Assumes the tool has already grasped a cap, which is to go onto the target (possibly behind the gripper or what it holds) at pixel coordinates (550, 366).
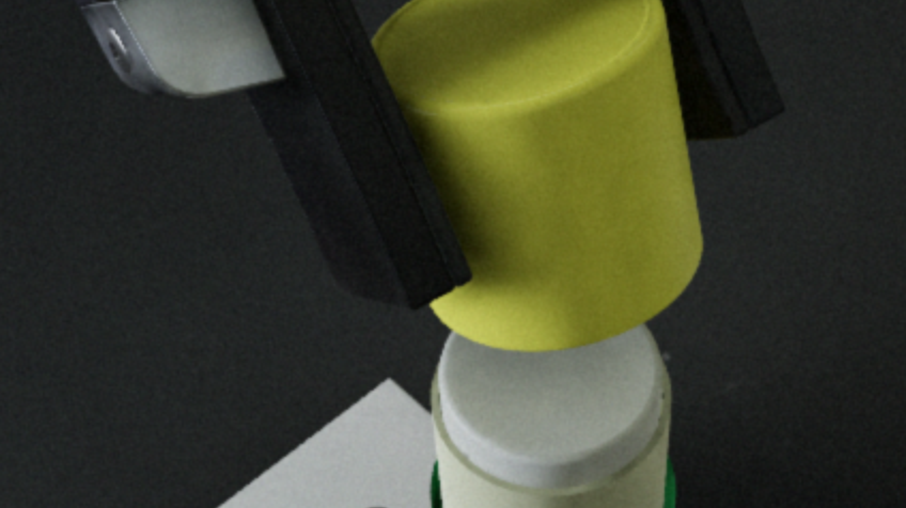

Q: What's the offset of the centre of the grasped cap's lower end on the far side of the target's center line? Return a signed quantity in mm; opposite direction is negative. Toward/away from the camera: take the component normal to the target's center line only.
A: 6.8

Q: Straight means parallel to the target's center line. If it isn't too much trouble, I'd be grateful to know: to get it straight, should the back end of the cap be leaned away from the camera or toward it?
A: Toward

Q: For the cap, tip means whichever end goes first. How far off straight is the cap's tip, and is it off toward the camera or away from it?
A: 13°, toward the camera

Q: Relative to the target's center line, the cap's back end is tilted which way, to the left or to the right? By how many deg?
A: 10° left

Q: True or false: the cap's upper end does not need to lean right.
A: false

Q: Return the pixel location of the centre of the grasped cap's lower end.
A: [562, 259]

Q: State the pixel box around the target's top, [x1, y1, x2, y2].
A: [437, 278, 664, 462]

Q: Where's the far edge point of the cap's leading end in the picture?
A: [566, 179]

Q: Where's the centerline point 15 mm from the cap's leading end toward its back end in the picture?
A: [537, 145]

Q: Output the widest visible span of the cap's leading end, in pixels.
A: 280

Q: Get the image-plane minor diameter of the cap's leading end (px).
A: 168

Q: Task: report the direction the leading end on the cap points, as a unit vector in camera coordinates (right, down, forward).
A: [0.19, 0.80, 0.57]

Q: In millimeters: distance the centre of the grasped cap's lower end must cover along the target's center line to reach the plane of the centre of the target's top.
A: 10.1 mm

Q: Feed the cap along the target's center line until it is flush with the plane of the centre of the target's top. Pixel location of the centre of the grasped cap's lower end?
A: [563, 317]
